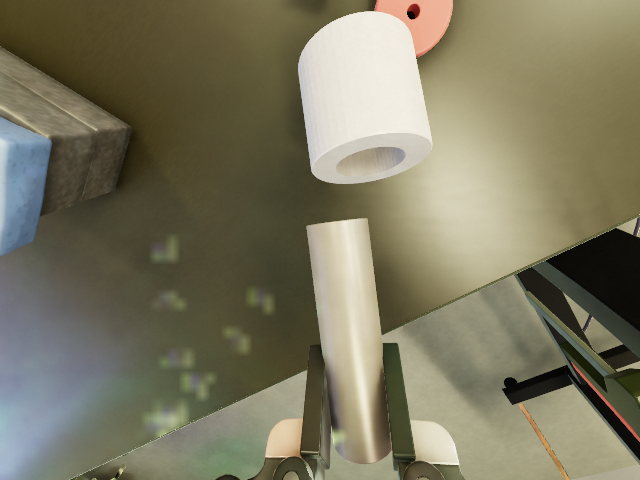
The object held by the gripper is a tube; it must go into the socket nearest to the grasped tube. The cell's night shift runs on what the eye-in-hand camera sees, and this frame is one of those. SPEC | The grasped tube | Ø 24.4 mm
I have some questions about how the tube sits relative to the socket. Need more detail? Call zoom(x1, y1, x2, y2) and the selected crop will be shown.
zoom(150, 90, 540, 480)
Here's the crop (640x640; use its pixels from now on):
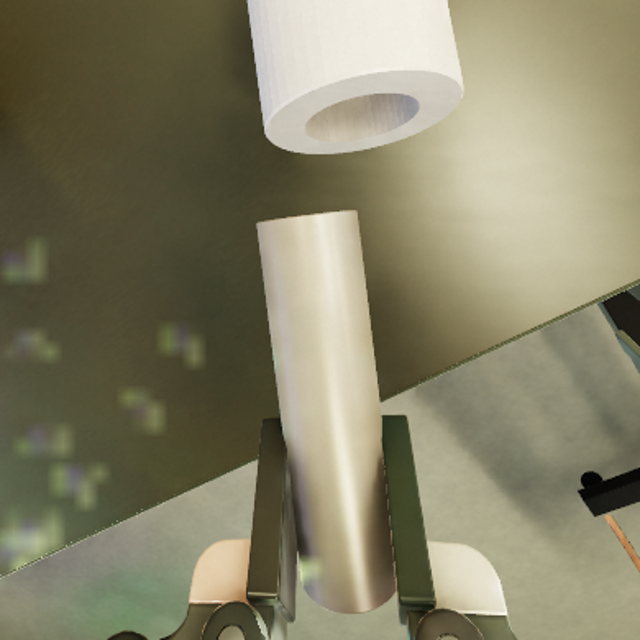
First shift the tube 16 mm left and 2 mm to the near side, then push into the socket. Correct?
Not yet. That move goes the wrong way. Swing the tube's back end 9° to the near side, pivoting on its leading end. Move the tube 16 mm right and 2 mm to the near side. Then guide it straight in.
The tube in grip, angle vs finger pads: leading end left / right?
Left
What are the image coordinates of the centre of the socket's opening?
(360, 120)
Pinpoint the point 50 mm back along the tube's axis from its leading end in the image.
(331, 418)
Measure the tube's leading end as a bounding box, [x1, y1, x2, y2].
[256, 210, 356, 223]
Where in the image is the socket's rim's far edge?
(360, 139)
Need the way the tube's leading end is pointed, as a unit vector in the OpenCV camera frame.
[-0.12, -0.99, -0.02]
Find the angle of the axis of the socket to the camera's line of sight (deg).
69°
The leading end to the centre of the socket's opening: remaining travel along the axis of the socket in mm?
21 mm
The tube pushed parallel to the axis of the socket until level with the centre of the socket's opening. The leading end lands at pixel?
(294, 135)
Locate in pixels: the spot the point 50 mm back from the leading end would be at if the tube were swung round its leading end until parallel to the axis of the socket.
(336, 429)
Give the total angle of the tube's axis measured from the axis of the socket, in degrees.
9°
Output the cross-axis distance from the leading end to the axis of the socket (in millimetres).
16 mm
